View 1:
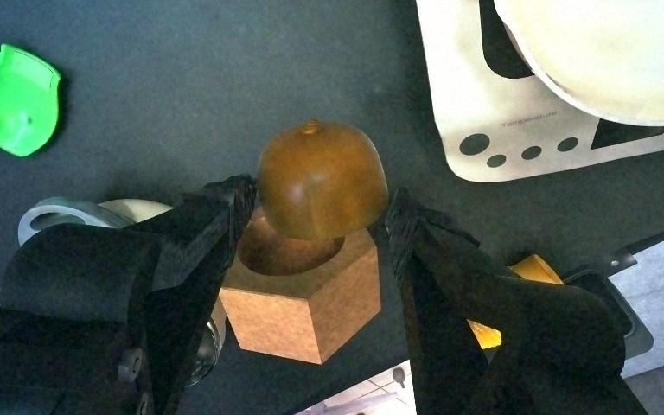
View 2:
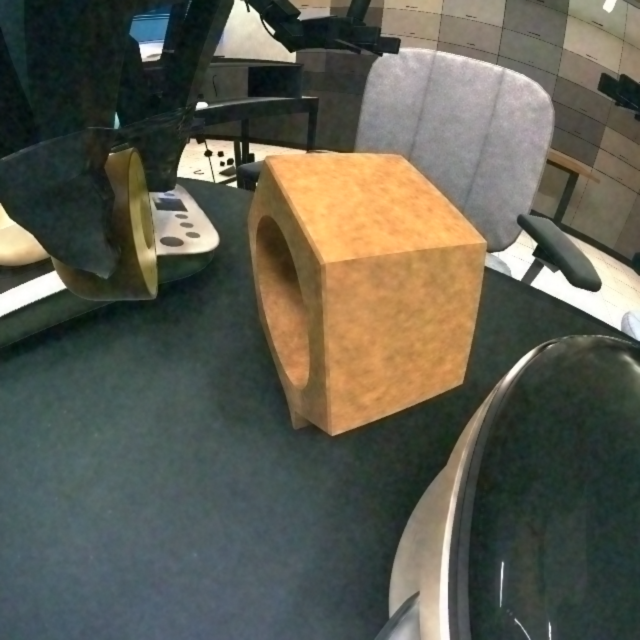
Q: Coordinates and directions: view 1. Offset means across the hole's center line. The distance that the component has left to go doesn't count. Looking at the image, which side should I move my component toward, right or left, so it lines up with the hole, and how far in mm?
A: Left, 17 mm
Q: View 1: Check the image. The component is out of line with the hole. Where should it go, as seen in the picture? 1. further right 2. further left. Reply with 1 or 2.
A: 2
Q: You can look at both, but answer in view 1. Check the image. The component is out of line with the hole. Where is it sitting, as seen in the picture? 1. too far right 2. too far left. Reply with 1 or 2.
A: 1
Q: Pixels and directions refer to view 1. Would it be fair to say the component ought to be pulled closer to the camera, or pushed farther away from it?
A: pushed
